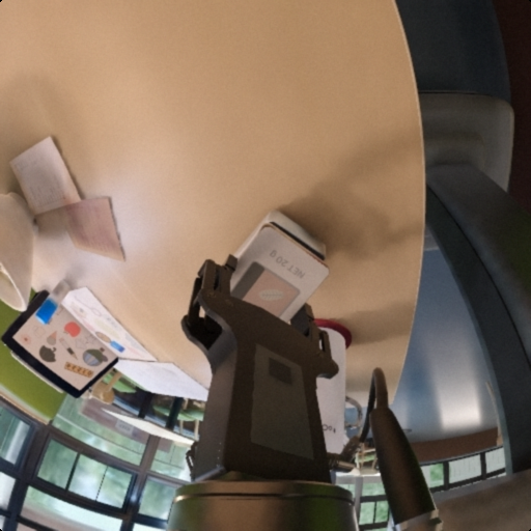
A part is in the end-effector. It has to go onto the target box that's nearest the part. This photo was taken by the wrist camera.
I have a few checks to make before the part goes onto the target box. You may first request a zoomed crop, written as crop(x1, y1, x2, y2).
crop(140, 130, 390, 380)
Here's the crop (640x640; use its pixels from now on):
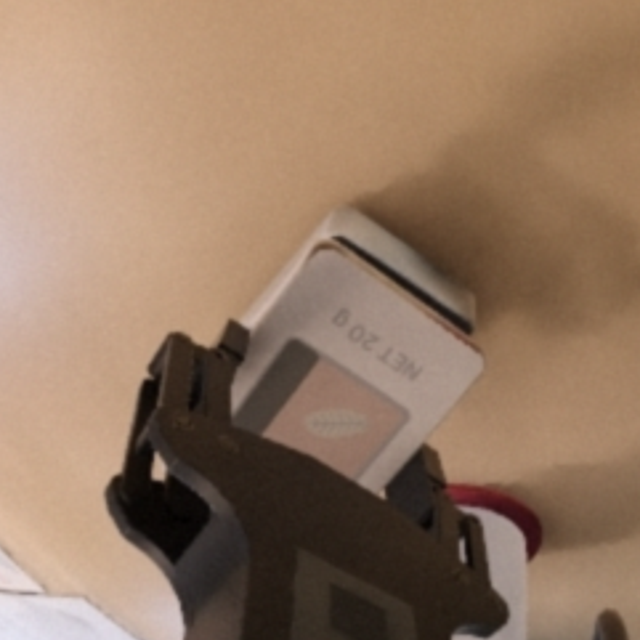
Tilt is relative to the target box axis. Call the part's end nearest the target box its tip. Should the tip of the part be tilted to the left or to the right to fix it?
The tip should be tilted to the right.
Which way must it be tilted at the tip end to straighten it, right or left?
right
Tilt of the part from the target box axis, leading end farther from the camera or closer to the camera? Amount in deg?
24° farther
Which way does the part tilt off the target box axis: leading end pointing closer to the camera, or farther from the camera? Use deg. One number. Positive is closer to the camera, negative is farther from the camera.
-24
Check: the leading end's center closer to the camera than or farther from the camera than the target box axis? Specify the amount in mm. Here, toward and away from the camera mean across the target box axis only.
6.2 mm closer
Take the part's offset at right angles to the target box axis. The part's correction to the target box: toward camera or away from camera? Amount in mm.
Away from camera, 6.2 mm.
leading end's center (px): x=318, y=405
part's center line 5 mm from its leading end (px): x=319, y=413
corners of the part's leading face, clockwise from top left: x=321, y=229, x=487, y=349, x=317, y=547, x=160, y=456
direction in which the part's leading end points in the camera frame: [-0.02, -0.35, 0.94]
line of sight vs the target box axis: 44°
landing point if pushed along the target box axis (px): x=332, y=345
